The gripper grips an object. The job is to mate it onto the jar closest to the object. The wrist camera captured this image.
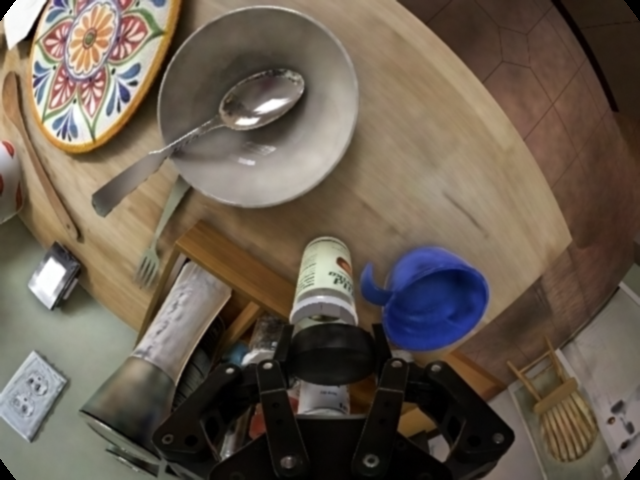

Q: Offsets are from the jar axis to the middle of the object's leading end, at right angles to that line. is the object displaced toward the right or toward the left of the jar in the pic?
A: toward the right
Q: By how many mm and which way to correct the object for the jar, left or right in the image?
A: 6.4 mm left
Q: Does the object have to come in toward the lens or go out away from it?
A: out
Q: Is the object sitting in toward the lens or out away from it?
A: in
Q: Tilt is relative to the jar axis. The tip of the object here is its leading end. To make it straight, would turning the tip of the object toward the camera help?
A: No
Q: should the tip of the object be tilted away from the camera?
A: yes
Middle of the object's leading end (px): x=332, y=347
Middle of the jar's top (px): x=322, y=338
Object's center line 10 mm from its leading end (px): x=332, y=361
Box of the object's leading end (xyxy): [290, 322, 374, 366]
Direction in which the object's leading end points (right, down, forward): [0.03, -0.58, 0.81]
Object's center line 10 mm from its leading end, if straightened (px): x=332, y=360
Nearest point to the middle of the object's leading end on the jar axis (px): x=322, y=353
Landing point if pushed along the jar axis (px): x=332, y=331
